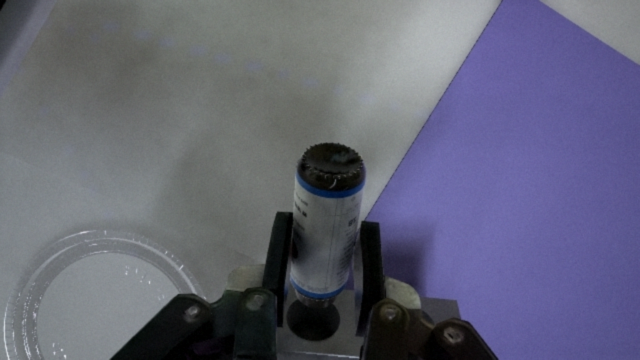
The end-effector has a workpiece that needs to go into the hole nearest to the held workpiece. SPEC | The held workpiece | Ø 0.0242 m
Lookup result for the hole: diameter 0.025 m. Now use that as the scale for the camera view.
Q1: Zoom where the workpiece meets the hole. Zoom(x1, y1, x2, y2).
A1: zoom(110, 10, 460, 360)
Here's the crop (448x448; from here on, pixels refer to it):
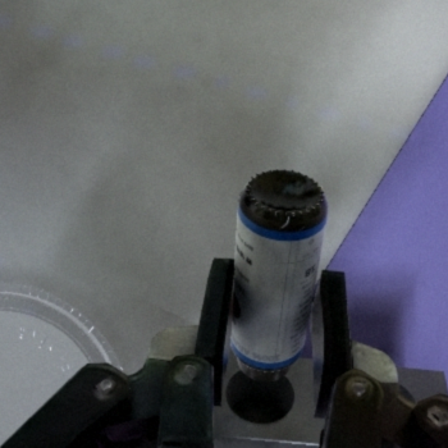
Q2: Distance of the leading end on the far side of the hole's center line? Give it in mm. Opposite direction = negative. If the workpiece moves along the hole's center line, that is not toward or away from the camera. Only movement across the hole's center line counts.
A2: -3.6
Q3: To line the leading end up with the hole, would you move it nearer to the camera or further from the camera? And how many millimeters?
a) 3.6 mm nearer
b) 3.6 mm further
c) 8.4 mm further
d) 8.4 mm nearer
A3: b
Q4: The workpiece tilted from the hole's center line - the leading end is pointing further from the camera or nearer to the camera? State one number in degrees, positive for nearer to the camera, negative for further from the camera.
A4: -2
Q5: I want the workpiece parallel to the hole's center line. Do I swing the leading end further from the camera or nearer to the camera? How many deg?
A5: 2° nearer
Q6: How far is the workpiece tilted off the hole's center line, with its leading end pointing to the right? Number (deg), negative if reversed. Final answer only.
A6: 0
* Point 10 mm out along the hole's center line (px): (262,375)
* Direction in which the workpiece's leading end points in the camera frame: [-0.08, 0.78, 0.63]
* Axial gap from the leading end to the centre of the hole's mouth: 23.4 mm
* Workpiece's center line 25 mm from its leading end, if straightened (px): (271,306)
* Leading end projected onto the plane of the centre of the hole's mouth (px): (259,401)
